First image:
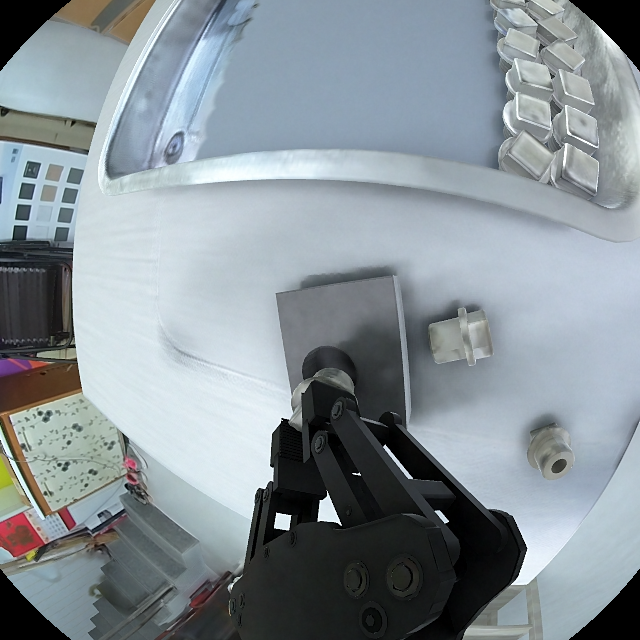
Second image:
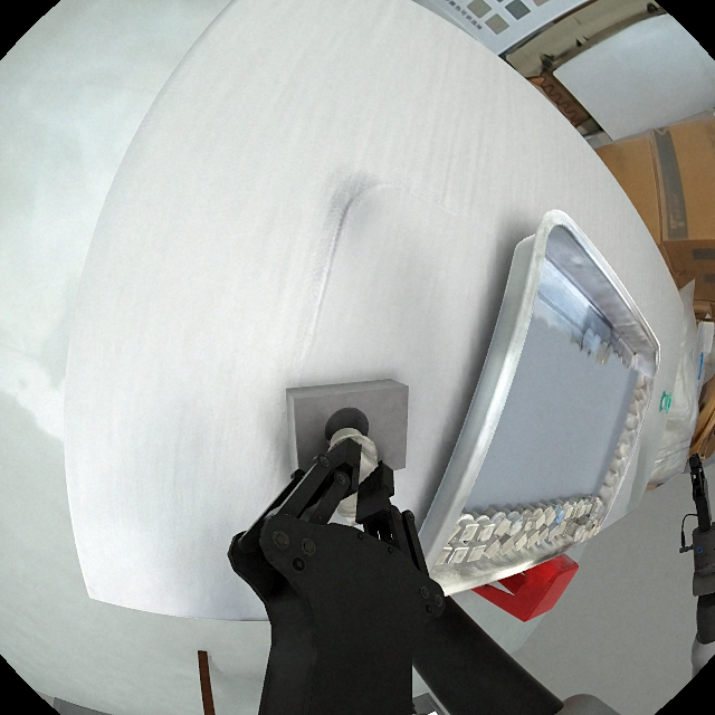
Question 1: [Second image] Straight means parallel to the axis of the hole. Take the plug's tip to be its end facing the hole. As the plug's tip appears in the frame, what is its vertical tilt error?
Tip tilted up

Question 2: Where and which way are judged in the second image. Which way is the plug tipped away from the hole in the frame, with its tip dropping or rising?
rising

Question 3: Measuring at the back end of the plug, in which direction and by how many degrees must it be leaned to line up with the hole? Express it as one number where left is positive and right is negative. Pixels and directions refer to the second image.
-11°

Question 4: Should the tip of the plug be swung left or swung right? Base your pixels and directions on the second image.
It should be swung left.

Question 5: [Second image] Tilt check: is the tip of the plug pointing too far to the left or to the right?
right

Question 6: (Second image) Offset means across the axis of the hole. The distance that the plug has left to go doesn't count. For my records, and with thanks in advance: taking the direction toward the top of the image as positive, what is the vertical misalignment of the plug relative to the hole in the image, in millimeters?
-4.6 mm

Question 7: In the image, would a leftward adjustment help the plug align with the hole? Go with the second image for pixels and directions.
No

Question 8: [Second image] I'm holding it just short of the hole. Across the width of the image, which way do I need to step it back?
To the right.
